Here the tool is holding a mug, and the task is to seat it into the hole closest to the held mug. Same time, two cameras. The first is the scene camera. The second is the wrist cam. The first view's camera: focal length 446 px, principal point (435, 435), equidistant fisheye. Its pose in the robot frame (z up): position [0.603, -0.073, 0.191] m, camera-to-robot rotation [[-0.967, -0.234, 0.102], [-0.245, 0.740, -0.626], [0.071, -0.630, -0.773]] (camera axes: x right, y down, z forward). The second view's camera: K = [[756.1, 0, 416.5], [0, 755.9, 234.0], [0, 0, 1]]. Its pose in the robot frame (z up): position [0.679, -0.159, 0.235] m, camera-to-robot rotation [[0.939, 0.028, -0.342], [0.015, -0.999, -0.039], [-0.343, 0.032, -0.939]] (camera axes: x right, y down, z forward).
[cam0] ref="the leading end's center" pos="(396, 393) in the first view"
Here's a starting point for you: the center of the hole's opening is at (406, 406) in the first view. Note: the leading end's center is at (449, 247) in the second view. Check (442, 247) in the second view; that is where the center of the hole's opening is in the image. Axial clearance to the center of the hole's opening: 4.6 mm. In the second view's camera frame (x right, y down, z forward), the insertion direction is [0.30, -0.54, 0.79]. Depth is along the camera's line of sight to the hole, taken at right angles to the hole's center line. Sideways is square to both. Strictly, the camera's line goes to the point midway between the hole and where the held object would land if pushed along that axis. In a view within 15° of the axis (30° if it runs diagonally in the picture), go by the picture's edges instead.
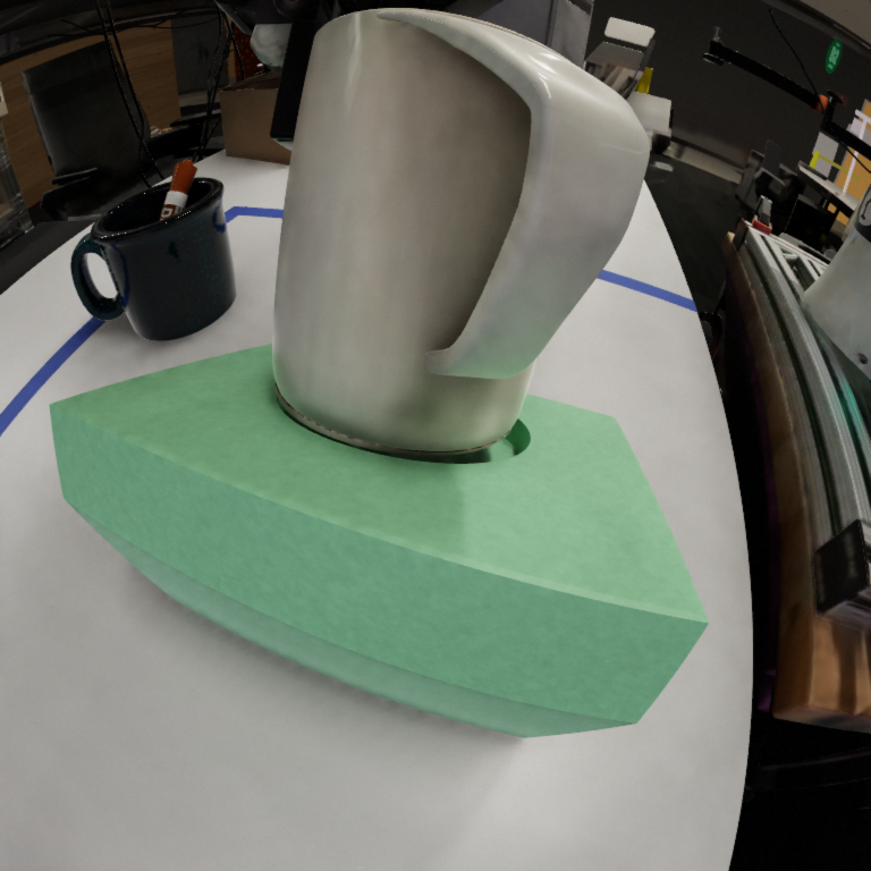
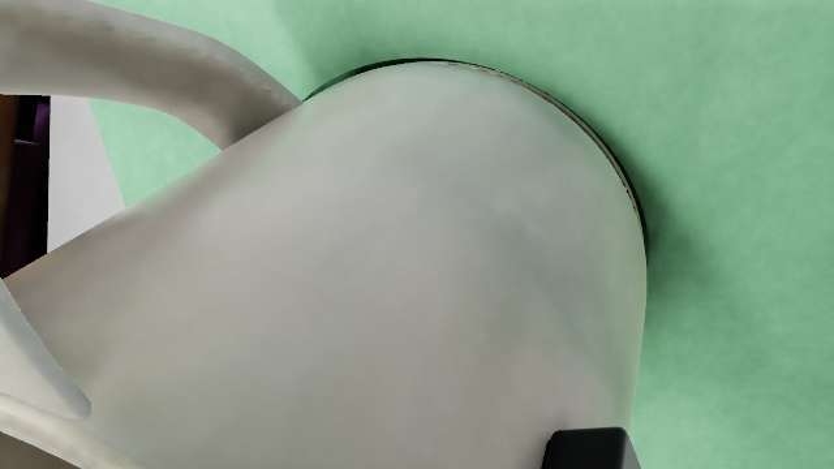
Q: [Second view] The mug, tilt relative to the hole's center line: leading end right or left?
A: Right

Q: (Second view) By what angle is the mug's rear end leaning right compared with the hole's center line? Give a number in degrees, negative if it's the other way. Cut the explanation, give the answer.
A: -4

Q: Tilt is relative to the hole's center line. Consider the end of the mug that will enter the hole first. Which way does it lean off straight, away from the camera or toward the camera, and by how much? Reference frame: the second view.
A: Away from the camera, 5°

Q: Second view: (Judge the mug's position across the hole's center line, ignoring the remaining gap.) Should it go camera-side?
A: No.

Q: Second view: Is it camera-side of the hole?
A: Yes.

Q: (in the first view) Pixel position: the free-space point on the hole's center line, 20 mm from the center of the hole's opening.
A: (417, 347)

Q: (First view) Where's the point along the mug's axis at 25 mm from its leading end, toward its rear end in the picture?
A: (409, 317)

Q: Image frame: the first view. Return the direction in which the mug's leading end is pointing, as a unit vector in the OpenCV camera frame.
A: [-0.18, 0.87, 0.45]

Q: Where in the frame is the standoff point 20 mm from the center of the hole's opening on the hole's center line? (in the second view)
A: (413, 305)

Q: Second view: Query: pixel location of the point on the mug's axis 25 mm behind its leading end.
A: (406, 311)

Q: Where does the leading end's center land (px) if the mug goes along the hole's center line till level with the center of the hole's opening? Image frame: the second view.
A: (455, 234)

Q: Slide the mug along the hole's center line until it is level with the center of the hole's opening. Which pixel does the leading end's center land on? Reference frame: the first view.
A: (394, 407)
